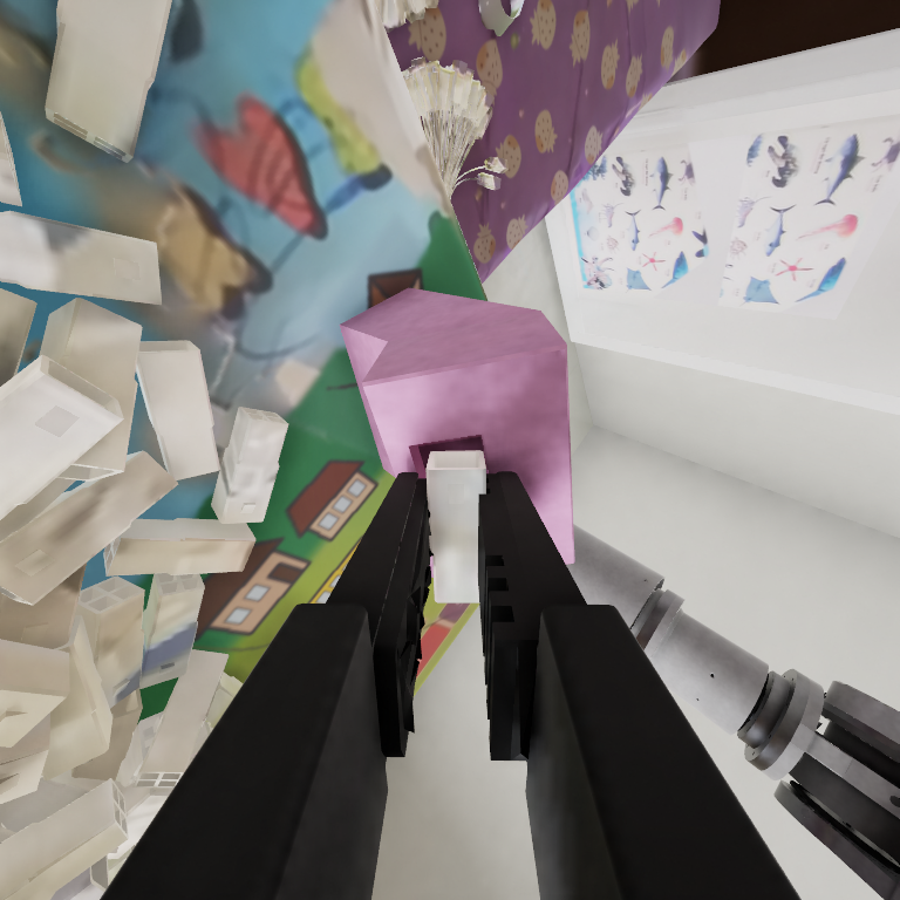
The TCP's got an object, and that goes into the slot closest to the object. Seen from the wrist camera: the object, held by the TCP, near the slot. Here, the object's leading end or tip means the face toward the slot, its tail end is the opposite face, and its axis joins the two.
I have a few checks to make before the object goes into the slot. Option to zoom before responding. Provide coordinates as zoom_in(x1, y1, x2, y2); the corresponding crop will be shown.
zoom_in(320, 380, 550, 610)
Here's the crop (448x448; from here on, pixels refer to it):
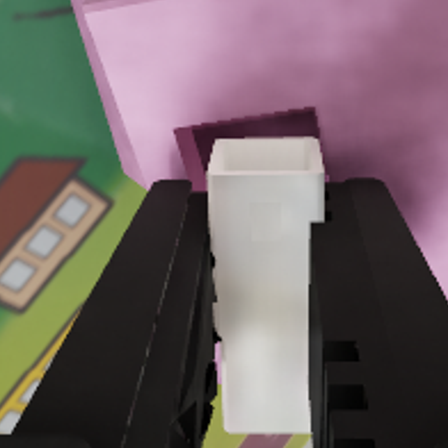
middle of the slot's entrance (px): (273, 238)
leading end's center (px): (268, 261)
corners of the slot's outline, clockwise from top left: (172, 128), (314, 106), (356, 328), (240, 341)
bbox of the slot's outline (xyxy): [172, 106, 356, 341]
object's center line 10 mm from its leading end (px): (268, 316)
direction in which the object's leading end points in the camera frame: [0.03, -0.31, 0.95]
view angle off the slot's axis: 41.1°
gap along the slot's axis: 3.5 mm
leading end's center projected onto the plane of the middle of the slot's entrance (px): (269, 238)
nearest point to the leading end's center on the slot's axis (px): (272, 261)
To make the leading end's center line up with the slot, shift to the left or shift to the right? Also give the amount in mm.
right, 0.4 mm
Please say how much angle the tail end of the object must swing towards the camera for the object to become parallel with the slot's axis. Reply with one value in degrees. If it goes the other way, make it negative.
-15.0
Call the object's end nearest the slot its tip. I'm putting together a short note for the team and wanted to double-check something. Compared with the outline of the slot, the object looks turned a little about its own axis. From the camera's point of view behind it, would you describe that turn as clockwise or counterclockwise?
Clockwise
